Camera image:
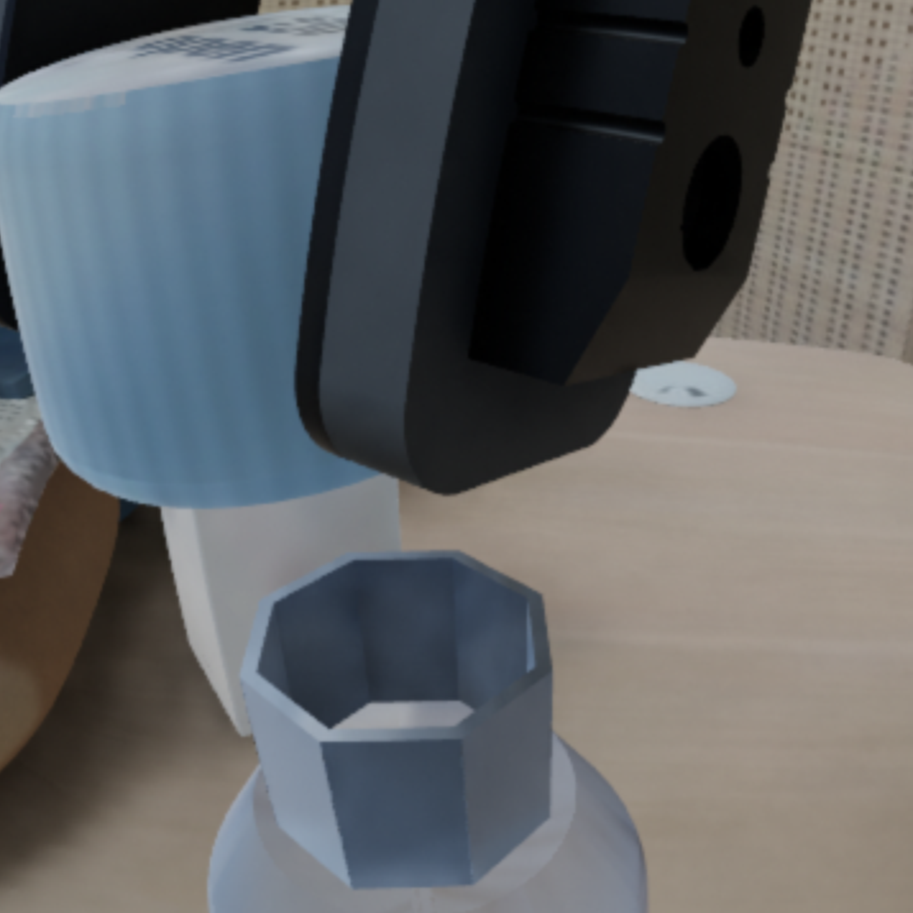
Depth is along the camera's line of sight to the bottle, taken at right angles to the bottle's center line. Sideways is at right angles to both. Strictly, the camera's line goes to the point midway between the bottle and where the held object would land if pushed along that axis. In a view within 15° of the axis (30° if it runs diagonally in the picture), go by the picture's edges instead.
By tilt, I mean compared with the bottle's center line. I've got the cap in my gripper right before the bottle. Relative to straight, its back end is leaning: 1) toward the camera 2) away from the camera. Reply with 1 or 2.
1

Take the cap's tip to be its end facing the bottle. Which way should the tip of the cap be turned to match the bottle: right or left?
Left

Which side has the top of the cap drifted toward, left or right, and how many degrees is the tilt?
Left, 5°

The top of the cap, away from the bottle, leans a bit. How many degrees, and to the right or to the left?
5° to the left

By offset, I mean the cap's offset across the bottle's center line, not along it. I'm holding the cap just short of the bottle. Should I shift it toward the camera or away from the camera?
I should shift it away from the camera.

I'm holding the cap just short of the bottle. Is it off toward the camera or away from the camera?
It's off toward the camera.

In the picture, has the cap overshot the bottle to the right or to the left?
It has overshot to the left.

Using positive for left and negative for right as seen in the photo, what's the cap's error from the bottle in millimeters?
+7 mm
